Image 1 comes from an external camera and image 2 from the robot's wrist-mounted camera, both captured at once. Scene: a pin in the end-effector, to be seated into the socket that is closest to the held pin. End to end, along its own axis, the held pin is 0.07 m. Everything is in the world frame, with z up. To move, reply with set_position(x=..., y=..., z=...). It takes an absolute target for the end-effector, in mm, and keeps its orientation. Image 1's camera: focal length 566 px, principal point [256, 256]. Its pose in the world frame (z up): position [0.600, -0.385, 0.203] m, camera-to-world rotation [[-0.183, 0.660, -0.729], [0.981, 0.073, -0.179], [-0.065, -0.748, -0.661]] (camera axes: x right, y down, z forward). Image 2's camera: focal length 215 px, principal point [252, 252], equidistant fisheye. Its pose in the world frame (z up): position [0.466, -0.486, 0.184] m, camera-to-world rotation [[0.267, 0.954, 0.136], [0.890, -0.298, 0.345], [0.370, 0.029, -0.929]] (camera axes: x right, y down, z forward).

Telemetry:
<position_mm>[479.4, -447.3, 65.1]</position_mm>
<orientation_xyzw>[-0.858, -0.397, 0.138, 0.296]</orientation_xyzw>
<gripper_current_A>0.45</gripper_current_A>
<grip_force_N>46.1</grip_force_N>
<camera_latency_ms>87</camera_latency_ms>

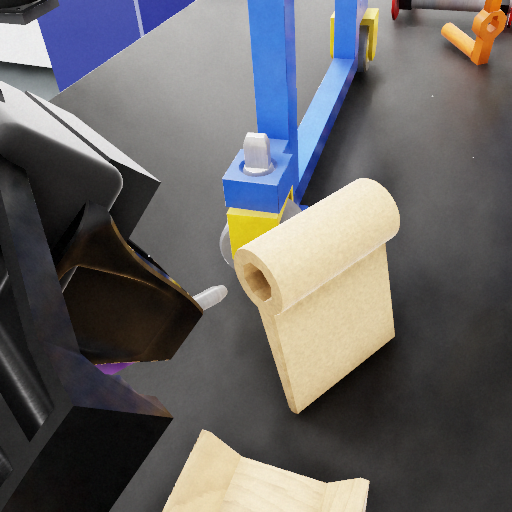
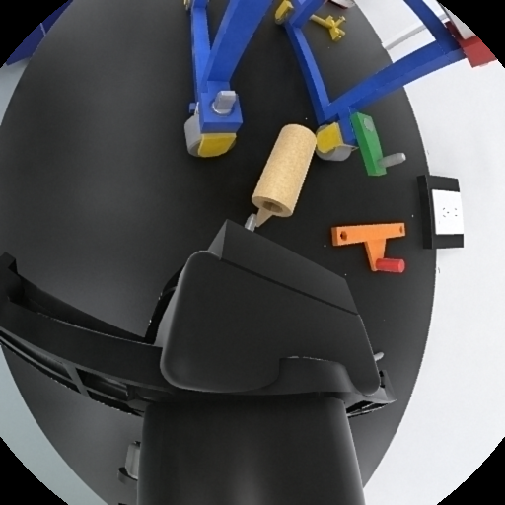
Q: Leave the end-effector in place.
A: set_position(x=479.4, y=-447.3, z=65.1)
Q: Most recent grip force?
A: 46.1 N
